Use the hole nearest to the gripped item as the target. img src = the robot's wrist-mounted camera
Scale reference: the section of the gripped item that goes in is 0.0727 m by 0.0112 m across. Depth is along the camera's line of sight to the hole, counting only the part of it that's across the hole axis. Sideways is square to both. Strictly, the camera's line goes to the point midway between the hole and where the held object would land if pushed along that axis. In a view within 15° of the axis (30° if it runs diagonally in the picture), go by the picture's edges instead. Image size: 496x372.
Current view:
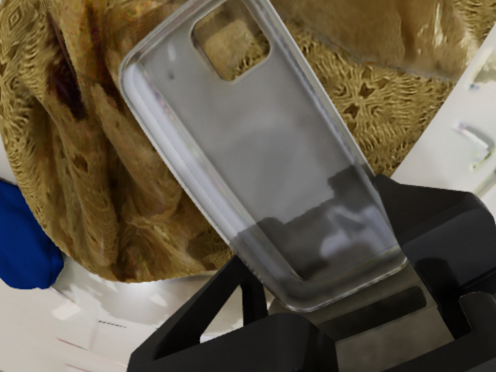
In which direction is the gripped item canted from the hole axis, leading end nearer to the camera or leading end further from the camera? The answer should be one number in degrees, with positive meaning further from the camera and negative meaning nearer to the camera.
-14
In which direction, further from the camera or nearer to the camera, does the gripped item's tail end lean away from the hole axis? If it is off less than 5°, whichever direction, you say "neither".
further
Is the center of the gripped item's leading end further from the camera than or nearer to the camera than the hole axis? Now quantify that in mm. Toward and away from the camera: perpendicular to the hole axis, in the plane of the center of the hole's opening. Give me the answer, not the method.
10.4 mm further
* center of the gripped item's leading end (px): (355, 287)
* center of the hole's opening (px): (352, 323)
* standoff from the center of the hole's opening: 7.4 mm
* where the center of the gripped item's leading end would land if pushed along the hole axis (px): (360, 294)
